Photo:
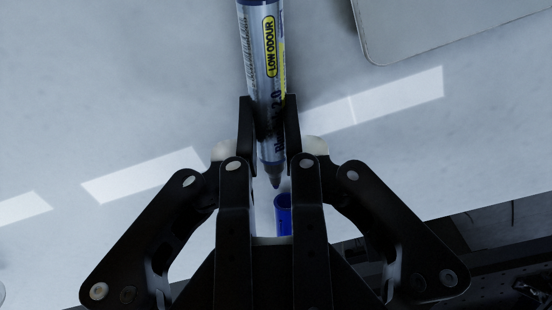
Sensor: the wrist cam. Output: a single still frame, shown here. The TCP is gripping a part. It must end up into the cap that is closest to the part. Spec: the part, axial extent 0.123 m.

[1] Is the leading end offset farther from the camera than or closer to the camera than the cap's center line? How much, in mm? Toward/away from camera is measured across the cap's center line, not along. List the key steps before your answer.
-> Leading end at (276, 188), cap at (286, 201)
Gap along the axis ≈ 9.3 mm
Pushed straight in, it lands at (276, 198)
Its miss has a component of 2.7 px farther from the camera
Scale that way ≈ 1.07 px/mm
Offset = 2.7 / 1.07 = 2.5 mm
Answer: 2.5 mm farther
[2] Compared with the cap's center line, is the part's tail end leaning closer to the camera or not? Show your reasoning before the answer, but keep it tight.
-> If it were straight, the part would be seen about 47° from end-on
It's seen about 40° from end-on
Its tail end leans 47 - 40 = 7° closer to the camera, so its leading end points farther from the camera
Answer: Yes
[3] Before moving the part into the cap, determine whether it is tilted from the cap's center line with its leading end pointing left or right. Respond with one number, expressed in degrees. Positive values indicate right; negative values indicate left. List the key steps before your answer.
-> Leading end at (276, 188)
50 mm back along its center line: (270, 129)
If it were straight, that would be at (272, 122)
The difference has a component of 1.5 px left
At about 1.83 px/mm, that's 1.5 / 1.83 = 0.8 mm
Its tail end leans asin(0.8 / 50) = 1° that way, so its leading end points right
Answer: 1
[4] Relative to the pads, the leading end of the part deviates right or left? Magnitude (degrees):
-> 1° right
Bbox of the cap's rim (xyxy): [276, 194, 297, 208]
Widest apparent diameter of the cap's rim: 21 px
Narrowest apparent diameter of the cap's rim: 15 px
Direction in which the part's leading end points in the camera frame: [0.06, 0.72, 0.69]
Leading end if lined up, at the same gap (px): (286, 190)
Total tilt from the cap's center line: 8°
